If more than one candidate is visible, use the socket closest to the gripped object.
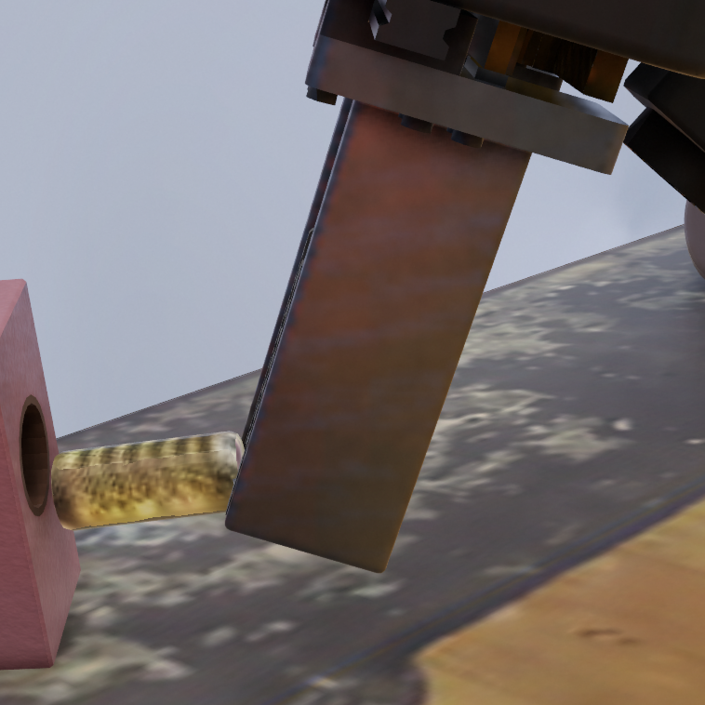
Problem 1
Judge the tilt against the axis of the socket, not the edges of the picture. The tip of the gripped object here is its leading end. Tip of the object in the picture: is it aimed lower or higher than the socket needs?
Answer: lower

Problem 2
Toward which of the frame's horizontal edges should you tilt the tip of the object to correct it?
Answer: Toward the top edge

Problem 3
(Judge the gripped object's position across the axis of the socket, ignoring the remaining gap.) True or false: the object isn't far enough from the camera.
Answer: False

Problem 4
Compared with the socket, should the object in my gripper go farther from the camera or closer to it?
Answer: It should go closer to the camera.

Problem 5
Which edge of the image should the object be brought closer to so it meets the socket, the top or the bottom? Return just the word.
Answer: top

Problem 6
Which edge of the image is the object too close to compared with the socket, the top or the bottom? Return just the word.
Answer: bottom
